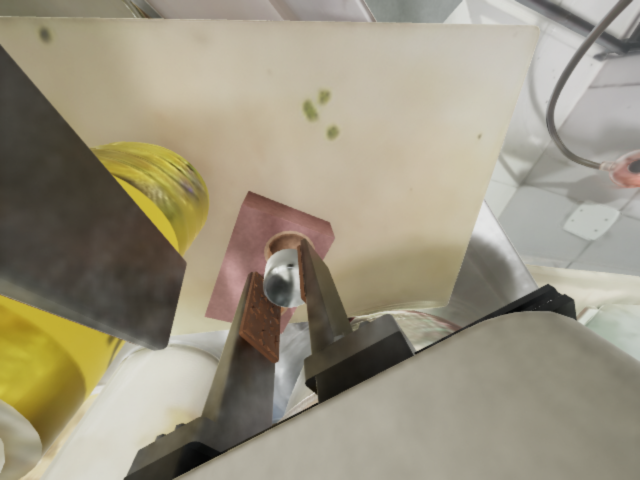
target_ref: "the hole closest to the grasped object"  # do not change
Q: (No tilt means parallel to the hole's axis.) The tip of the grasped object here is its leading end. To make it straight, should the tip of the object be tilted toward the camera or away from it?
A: The tip should be tilted 4° toward the camera.
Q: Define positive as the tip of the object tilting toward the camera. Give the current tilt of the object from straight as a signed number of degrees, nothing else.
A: -4
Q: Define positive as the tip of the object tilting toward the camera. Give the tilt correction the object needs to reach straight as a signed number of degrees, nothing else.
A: 4
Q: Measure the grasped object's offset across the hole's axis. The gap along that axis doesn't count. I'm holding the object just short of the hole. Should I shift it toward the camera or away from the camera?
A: I should shift it toward the camera.
